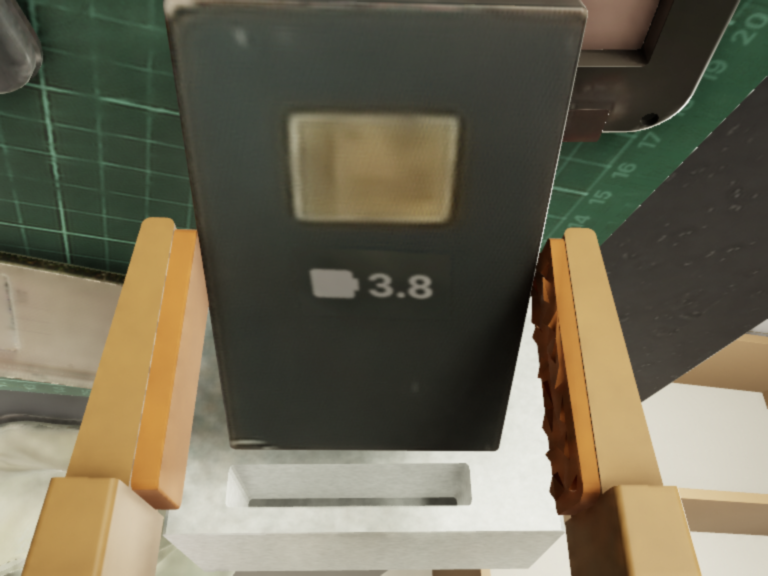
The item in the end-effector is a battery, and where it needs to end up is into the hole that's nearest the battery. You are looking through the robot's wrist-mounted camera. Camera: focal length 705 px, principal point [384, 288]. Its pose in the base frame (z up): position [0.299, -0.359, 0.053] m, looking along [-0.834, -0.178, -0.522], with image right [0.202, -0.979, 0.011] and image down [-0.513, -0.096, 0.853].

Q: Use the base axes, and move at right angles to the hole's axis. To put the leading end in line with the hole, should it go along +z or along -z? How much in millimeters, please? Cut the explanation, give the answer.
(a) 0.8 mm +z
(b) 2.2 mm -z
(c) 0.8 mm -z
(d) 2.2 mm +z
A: c
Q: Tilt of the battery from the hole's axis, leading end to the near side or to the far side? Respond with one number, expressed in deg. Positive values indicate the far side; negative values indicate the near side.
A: -20
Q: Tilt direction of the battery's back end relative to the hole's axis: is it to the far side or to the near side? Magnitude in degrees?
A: 20 degrees to the far side
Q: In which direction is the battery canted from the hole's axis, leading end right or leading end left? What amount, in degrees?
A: 3 degrees left
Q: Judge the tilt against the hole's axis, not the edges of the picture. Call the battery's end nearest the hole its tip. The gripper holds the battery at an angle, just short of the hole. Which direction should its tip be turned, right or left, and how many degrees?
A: Right, 3 degrees
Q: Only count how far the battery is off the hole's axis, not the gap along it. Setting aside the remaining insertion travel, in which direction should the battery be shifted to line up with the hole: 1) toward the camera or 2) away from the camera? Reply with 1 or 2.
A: 2
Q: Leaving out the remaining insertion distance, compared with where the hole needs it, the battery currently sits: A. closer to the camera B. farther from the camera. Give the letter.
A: A
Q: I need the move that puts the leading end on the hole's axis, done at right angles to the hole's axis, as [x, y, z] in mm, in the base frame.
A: [-0.7, 3.7, -0.8]
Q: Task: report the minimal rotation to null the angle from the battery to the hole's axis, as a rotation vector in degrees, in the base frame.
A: [4, -20, 2]
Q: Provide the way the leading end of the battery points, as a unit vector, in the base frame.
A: [-0.93, -0.15, 0.34]
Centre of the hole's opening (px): [349, 484]
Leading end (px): [365, 443]
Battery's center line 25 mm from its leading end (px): [367, 339]
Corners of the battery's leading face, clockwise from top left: [233, 431], [495, 435], [498, 454], [229, 451]
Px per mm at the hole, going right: 4.7
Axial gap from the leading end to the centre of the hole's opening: 28.8 mm
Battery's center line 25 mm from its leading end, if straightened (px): [362, 386]
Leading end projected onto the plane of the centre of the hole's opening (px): [366, 488]
